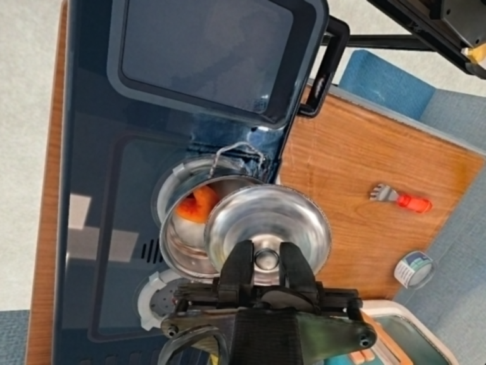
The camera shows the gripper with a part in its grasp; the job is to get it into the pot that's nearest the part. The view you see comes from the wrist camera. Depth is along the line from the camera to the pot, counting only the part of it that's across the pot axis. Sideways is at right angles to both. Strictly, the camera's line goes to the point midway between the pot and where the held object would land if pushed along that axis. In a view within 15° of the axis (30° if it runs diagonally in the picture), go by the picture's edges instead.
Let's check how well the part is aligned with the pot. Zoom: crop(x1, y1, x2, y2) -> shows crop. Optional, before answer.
crop(110, 80, 370, 340)
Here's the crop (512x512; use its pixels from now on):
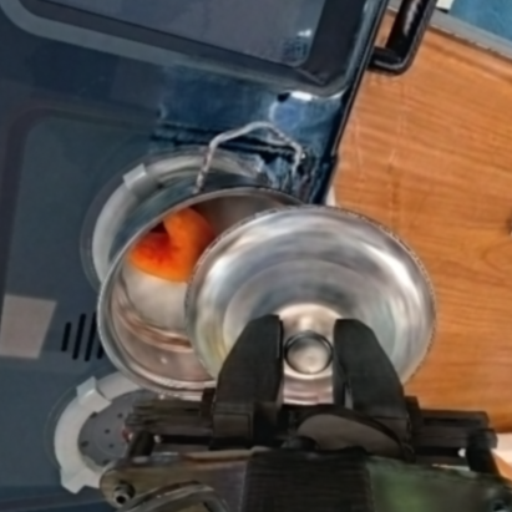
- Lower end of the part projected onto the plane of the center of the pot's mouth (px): (287, 286)
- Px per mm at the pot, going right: 2.5
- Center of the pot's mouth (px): (227, 300)
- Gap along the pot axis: 21.2 mm
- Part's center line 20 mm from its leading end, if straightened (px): (332, 352)

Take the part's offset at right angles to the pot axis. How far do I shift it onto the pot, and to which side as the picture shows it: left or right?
23.8 mm to the left

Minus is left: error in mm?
23.8 mm

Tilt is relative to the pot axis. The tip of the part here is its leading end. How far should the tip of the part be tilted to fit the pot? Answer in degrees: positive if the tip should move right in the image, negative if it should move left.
-20°
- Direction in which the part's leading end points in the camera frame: [0.08, -0.37, 0.92]
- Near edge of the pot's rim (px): (170, 211)
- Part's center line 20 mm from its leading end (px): (308, 350)

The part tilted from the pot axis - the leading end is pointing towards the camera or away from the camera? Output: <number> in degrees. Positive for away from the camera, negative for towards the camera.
16

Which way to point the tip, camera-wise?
Toward the camera.
